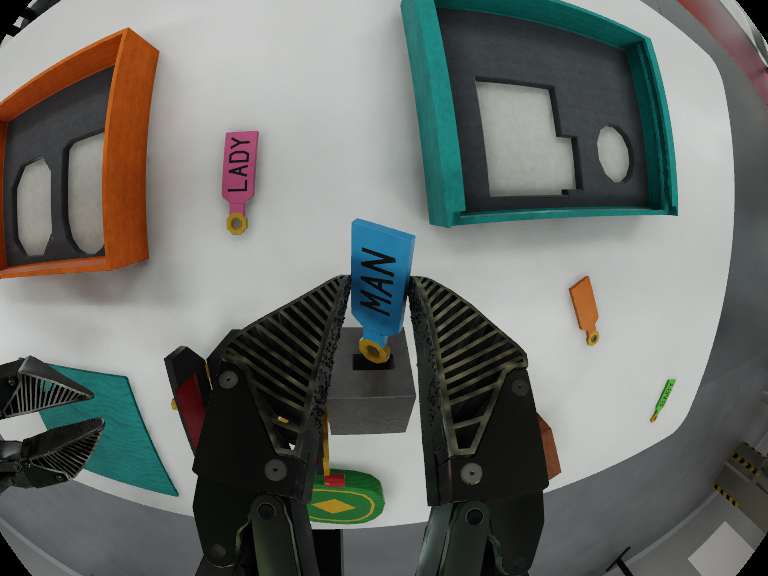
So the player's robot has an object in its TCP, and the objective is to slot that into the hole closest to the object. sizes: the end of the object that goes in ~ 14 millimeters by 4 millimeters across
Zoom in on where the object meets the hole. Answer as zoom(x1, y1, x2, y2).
zoom(290, 250, 430, 390)
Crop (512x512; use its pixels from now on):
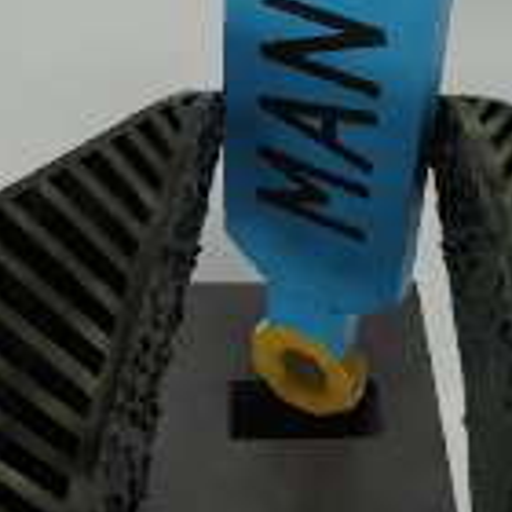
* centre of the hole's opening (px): [303, 409]
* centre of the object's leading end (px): [306, 398]
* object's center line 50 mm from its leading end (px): [328, 75]
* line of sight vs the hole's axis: 37°
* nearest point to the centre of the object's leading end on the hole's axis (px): [303, 401]
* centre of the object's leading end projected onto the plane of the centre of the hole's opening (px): [305, 405]

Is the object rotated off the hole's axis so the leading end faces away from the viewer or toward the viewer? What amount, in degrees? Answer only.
toward, 1°

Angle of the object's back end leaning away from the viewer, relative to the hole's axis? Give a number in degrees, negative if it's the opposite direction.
1

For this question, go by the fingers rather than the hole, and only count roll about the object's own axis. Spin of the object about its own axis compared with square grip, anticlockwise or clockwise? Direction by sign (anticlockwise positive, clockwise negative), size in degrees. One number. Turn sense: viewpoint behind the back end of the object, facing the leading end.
-28

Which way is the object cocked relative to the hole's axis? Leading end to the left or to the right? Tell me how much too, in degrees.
0°

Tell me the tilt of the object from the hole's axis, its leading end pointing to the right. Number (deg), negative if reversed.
0

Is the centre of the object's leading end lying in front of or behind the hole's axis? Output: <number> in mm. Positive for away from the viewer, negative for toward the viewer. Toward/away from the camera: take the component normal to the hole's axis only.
1

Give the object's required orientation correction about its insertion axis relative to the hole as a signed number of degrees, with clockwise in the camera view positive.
-33°

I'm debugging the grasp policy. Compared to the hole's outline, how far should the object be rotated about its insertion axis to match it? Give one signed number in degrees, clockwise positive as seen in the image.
-33°
